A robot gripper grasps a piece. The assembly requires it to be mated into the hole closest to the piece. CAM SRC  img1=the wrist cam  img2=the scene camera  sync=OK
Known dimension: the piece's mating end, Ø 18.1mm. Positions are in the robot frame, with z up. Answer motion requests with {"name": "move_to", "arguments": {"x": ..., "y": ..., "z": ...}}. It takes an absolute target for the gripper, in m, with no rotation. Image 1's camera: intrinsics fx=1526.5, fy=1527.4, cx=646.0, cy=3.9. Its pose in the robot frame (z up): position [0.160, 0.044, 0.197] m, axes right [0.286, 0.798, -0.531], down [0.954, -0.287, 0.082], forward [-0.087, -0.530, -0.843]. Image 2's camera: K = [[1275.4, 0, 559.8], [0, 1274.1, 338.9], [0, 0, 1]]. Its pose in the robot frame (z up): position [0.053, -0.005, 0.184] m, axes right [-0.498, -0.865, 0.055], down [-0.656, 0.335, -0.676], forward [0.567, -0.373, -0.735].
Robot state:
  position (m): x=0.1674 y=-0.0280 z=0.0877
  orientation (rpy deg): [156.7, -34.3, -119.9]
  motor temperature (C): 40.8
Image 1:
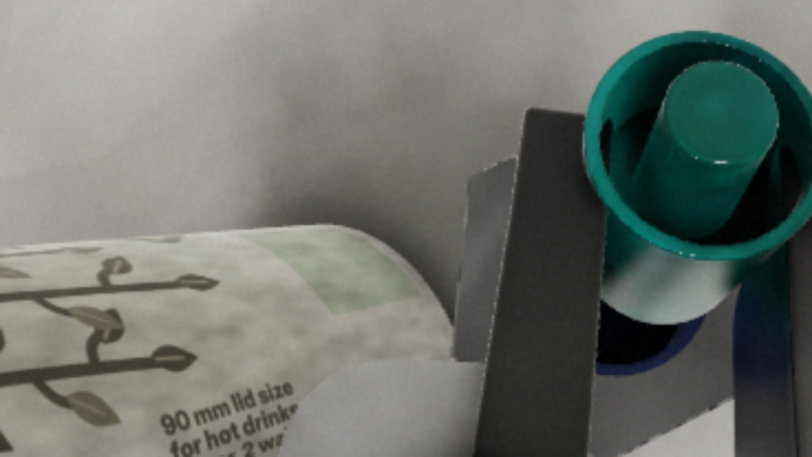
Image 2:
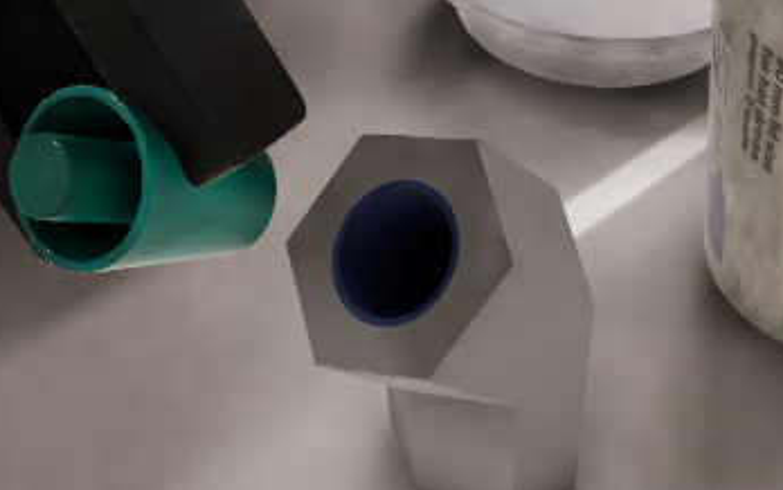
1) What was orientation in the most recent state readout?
[156.7, -34.3, -119.9]
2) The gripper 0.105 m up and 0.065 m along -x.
{"name": "move_to", "arguments": {"x": 0.1024, "y": -0.0280, "z": 0.1927}}
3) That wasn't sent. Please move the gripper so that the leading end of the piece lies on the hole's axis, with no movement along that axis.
{"name": "move_to", "arguments": {"x": 0.1665, "y": -0.0294, "z": 0.0887}}
